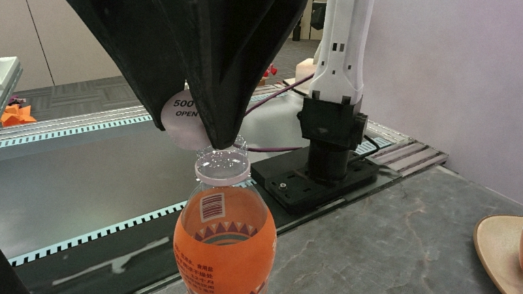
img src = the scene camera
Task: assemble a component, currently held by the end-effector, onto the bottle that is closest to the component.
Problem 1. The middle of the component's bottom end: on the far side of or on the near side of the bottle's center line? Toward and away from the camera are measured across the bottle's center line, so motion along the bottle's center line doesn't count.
far side
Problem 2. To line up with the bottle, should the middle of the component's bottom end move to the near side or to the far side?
near side
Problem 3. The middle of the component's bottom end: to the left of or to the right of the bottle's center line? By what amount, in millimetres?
left, 11.0 mm
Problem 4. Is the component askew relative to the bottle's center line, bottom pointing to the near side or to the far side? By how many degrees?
far side, 23 degrees
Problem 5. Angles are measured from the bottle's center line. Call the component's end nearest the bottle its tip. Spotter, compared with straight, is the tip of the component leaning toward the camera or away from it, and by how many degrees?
Away from the camera, 23°
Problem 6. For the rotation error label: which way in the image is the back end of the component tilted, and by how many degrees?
Left, 14°
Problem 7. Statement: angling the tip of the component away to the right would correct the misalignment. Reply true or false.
false
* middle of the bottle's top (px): [221, 142]
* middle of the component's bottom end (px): [198, 126]
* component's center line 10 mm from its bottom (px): [192, 113]
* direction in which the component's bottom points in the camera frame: [0.15, 0.58, 0.80]
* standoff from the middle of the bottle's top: 7.0 mm
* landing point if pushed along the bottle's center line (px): [200, 138]
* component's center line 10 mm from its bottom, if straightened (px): [197, 108]
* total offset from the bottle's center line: 12.4 mm
